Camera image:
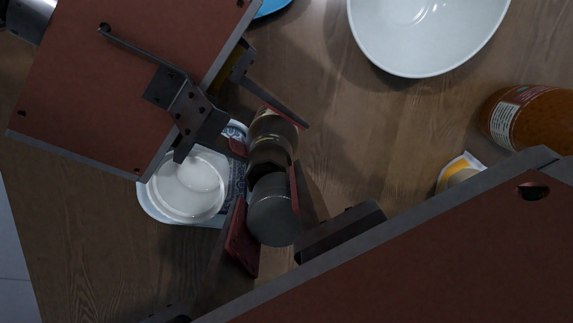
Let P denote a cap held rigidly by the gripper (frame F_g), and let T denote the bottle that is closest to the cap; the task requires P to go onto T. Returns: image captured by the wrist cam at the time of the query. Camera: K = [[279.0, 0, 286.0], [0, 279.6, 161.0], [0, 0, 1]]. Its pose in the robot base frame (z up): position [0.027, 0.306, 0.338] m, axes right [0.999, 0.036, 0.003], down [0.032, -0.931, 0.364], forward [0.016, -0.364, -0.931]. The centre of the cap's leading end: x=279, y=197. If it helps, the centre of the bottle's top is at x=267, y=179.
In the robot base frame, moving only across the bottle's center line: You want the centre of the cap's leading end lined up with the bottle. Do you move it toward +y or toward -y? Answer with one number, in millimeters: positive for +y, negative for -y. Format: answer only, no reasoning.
8
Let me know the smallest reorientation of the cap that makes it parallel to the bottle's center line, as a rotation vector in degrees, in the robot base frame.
[2, 1, 0]
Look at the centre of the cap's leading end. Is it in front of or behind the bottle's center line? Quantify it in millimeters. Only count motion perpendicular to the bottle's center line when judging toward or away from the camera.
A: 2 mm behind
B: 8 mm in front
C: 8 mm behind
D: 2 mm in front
C
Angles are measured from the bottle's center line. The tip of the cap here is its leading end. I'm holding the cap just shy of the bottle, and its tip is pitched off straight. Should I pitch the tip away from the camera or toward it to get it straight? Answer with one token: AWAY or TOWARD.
TOWARD
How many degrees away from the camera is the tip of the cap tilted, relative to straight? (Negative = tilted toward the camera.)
2°
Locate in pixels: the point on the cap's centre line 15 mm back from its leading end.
x=278, y=210
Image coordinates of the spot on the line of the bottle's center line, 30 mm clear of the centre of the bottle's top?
x=263, y=206
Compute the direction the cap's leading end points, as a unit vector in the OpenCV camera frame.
[0.01, -0.33, 0.94]
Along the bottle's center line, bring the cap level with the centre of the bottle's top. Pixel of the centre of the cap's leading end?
x=279, y=192
